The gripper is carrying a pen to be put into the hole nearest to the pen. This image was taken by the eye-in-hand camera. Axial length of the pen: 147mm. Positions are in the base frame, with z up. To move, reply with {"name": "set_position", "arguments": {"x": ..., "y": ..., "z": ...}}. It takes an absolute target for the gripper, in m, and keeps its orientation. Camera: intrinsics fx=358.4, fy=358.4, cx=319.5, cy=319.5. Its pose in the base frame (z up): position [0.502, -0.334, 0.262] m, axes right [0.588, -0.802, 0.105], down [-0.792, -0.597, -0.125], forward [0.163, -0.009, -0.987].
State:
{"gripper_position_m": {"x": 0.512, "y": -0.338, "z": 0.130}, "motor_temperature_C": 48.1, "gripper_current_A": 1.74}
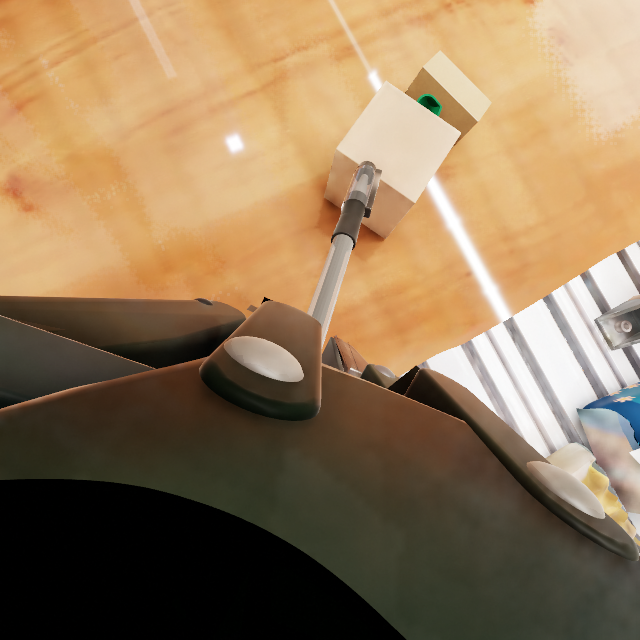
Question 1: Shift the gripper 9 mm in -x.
{"name": "set_position", "arguments": {"x": 0.503, "y": -0.338, "z": 0.130}}
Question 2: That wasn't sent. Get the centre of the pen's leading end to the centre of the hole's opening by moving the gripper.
{"name": "set_position", "arguments": {"x": 0.607, "y": -0.338, "z": 0.086}}
